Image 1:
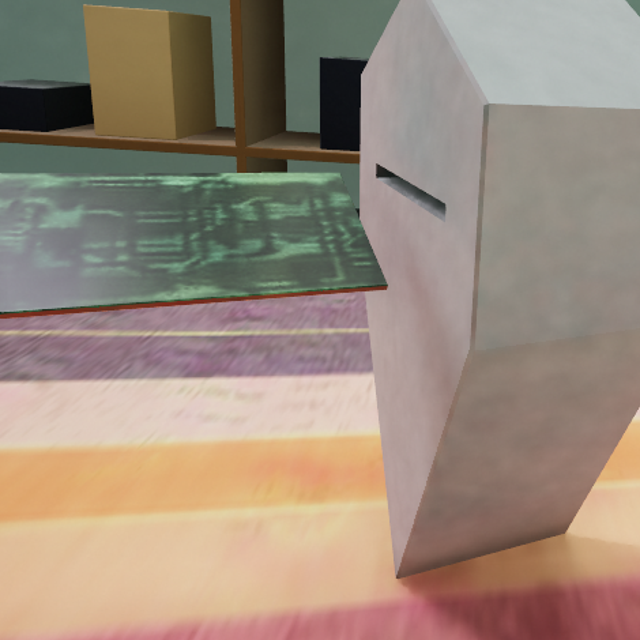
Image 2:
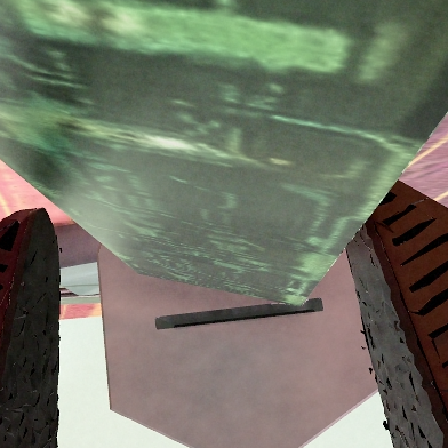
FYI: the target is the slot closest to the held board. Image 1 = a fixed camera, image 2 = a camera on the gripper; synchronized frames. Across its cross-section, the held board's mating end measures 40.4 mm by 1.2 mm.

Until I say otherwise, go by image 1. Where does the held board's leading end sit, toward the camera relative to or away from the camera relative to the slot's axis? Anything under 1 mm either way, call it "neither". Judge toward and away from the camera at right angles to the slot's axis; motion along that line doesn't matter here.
Toward
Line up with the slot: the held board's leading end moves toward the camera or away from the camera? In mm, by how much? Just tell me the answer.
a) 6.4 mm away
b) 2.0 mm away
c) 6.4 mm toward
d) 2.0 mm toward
b
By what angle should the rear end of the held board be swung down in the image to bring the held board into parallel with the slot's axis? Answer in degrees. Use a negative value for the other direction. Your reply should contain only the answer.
0
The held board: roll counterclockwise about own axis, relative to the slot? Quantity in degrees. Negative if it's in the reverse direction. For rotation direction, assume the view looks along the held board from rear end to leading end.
-18
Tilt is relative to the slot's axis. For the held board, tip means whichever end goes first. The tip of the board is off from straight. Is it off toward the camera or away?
toward
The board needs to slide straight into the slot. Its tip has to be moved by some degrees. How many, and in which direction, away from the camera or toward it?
2 degrees, away from the camera.
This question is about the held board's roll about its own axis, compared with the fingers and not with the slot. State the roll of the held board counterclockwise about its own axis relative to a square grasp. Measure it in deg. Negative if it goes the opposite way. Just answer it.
-18
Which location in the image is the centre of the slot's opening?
(406, 189)
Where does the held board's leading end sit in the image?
(361, 225)
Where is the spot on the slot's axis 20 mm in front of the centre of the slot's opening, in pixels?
(304, 191)
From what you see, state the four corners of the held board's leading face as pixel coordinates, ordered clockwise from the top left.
(340, 172), (388, 284), (388, 290), (339, 177)
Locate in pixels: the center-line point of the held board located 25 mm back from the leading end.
(221, 230)
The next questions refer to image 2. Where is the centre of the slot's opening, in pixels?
(237, 313)
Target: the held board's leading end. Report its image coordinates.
(218, 287)
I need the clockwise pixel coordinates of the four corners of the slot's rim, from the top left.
(154, 317), (321, 297), (323, 310), (156, 330)
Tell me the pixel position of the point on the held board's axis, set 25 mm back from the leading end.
(212, 274)
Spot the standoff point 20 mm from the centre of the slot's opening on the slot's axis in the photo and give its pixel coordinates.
(233, 307)
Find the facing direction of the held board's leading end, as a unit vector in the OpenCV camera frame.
[0.12, 0.18, 0.98]
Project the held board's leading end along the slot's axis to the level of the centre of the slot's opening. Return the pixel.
(221, 291)
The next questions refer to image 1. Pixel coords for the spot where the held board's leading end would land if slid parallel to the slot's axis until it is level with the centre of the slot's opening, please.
(411, 222)
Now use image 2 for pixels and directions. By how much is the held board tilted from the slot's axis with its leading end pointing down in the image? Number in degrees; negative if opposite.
0
